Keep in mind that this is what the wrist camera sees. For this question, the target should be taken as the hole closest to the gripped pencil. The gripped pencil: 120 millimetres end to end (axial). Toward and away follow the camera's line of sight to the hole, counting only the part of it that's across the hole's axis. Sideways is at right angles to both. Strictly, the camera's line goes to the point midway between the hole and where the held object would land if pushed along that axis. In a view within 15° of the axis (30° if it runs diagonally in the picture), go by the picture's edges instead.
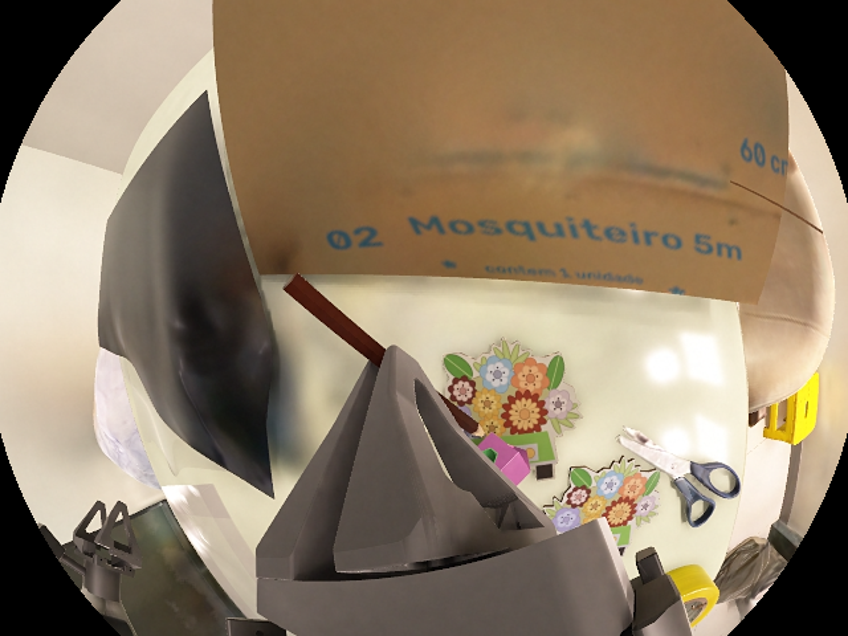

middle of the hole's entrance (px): (487, 457)
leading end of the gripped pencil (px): (486, 436)
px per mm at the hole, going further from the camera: 1.4
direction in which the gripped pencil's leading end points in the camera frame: [0.60, 0.61, 0.52]
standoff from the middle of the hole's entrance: 22.0 mm
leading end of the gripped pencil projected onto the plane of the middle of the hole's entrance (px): (499, 454)
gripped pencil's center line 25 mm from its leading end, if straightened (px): (467, 411)

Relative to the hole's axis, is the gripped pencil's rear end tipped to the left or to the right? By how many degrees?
10 deg left

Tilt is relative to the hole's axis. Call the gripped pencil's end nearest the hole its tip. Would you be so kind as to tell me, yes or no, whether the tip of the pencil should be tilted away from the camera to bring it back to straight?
No

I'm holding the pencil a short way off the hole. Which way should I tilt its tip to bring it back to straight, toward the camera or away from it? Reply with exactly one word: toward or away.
toward

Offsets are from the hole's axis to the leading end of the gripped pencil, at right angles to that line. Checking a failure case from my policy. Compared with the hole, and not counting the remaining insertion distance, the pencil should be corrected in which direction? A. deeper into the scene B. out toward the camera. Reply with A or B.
A

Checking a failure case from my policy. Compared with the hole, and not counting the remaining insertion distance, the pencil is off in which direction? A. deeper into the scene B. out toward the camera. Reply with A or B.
B
